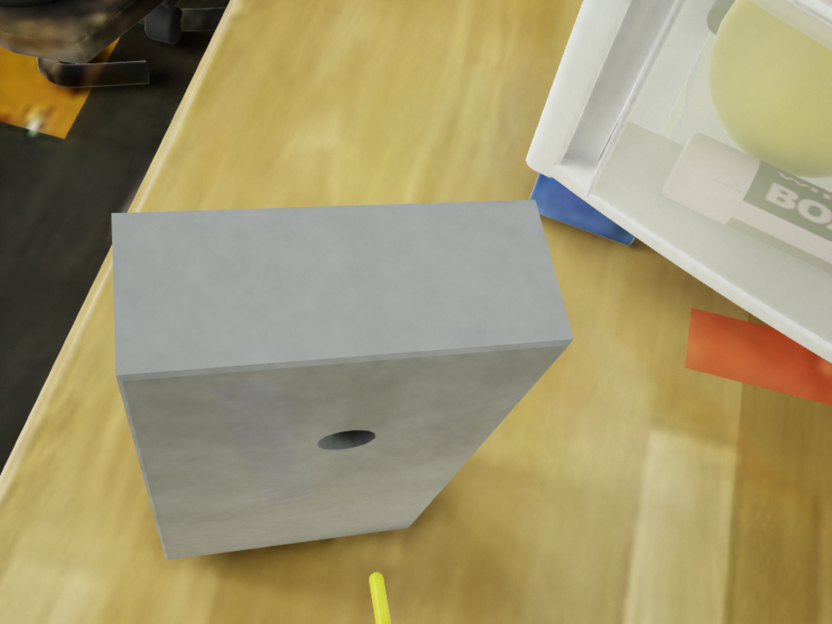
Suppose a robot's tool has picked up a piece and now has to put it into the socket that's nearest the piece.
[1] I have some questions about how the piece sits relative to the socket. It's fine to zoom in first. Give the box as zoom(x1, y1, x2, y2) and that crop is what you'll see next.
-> zoom(170, 284, 510, 624)
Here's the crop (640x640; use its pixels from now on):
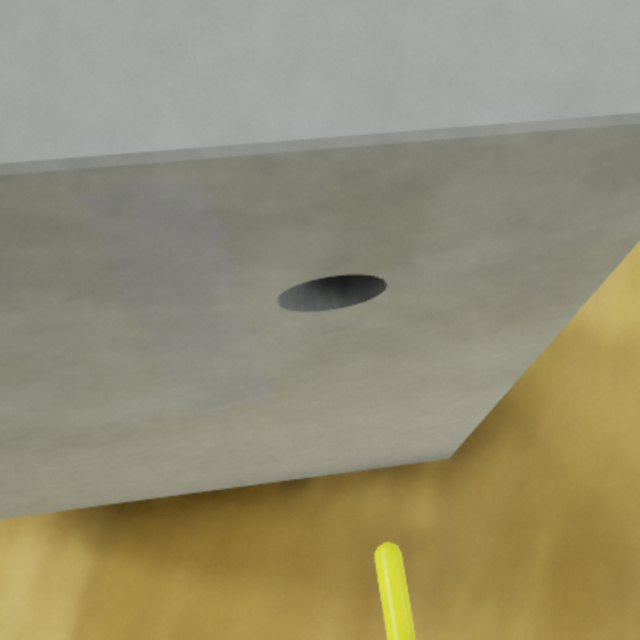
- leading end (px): (385, 542)
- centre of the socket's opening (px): (331, 293)
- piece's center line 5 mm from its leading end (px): (395, 598)
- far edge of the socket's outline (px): (334, 309)
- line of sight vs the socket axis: 73.1°
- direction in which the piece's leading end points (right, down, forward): [-0.19, -0.90, 0.40]
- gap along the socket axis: 23 mm
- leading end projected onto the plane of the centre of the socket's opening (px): (350, 303)
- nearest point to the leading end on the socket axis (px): (367, 538)
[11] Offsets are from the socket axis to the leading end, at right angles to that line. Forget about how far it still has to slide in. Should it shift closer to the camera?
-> Yes
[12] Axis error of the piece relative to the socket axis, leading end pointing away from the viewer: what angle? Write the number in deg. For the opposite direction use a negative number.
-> -0.7
